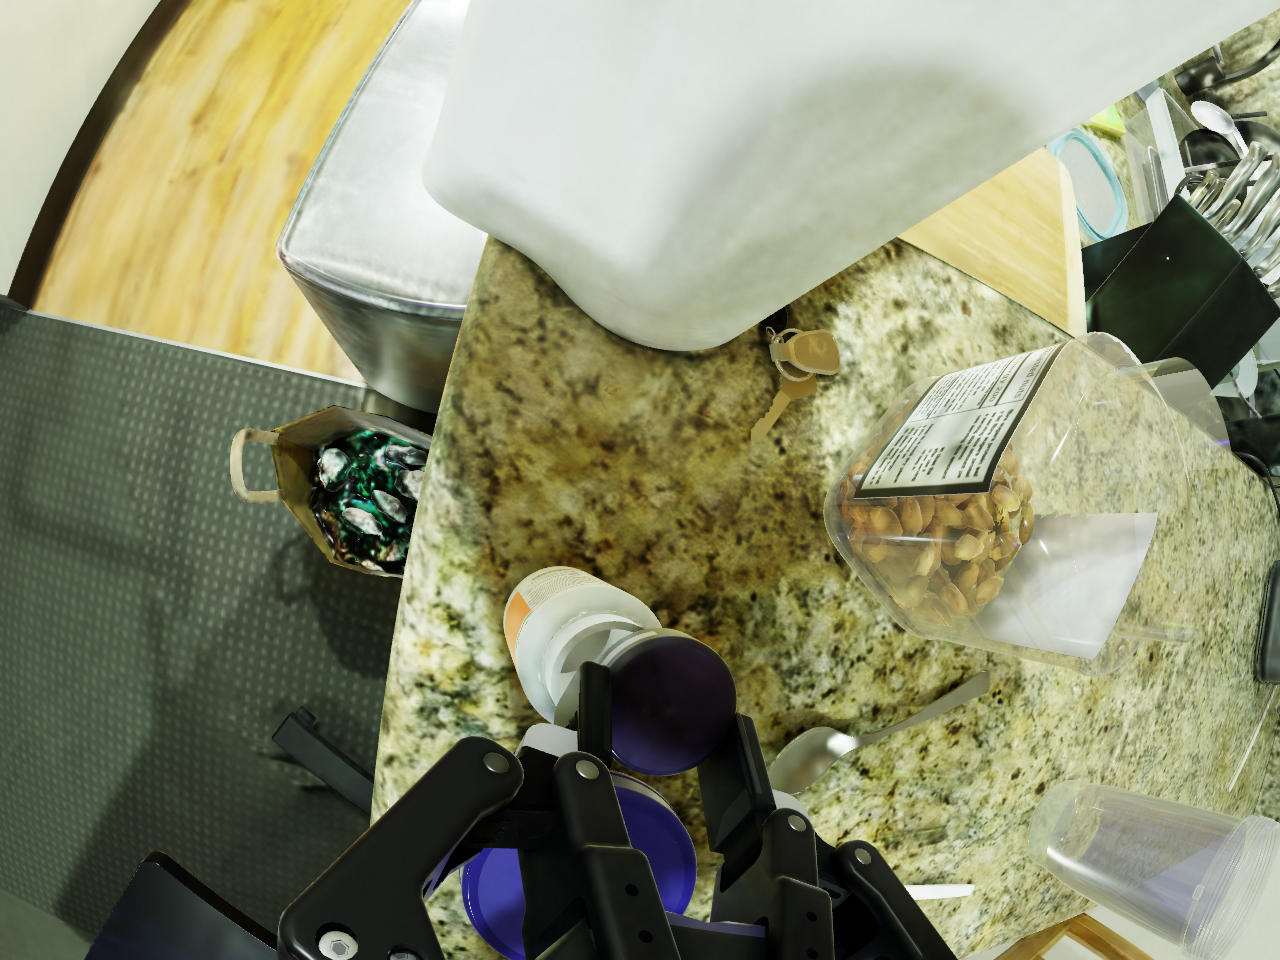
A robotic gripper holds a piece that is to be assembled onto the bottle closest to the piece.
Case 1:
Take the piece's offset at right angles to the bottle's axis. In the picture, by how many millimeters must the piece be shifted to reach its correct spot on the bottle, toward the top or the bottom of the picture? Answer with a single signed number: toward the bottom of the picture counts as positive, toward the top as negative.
-3.4 mm
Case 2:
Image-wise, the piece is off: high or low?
Low
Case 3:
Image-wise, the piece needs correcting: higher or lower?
Higher
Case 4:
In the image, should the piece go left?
Yes
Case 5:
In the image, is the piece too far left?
No
